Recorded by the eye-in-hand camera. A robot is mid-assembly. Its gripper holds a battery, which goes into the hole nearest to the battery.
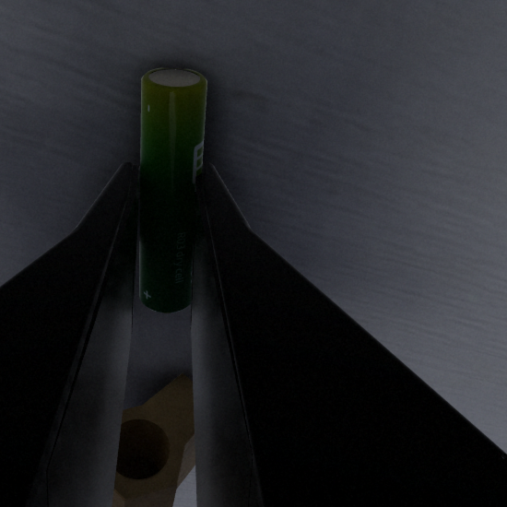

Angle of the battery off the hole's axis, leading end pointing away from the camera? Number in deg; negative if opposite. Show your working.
If it were straight, the battery would be seen about 38° from end-on
It's seen about 51° from end-on
Its back end leans 51 - 38 = 13° farther from the camera, so its leading end points closer to the camera
So: -13
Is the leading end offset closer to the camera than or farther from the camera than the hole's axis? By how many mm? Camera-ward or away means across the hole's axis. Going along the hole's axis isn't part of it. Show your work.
Leading end at (166, 301), hole at (138, 448)
Gap along the axis ≈ 45.4 mm
Pushed straight in, it lands at (150, 422)
Its miss has a component of 27.2 px farther from the camera
Scale that way ≈ 4.07 px/mm
Offset = 27.2 / 4.07 = 6.7 mm
So: 6.7 mm farther
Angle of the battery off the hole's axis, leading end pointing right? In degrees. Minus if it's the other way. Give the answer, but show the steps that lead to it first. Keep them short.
Leading end at (166, 301)
30 mm back along its center line: (171, 159)
If it were straight, that would be at (182, 184)
The difference has a component of 13.4 px left
At about 6.17 px/mm, that's 13.4 / 6.17 = 2.2 mm
Its back end leans asin(2.2 / 30) = 4° that way, so its leading end points right
So: 4
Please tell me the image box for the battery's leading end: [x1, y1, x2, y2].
[140, 285, 192, 319]
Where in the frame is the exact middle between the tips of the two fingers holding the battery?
(168, 231)
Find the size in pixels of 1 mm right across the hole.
4.4
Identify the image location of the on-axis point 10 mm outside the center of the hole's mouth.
(140, 426)
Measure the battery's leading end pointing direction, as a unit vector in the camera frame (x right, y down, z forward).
[-0.06, 0.86, 0.51]
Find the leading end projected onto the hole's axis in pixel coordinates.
(152, 329)
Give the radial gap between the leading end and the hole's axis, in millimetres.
7.0
